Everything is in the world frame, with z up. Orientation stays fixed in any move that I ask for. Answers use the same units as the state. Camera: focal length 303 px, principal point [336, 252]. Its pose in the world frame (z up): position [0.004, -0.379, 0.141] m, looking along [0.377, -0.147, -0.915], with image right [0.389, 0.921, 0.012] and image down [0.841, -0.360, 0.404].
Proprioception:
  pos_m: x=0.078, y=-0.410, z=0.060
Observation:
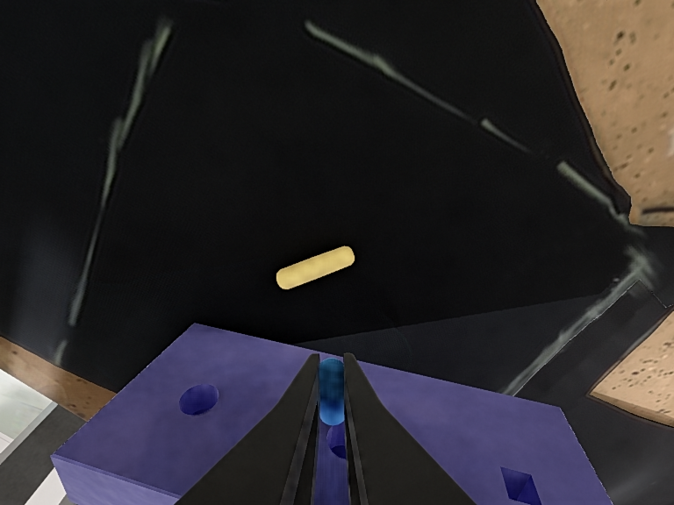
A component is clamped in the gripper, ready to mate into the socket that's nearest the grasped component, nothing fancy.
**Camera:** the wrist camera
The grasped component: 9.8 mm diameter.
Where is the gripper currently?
x=0.078, y=-0.410, z=0.060
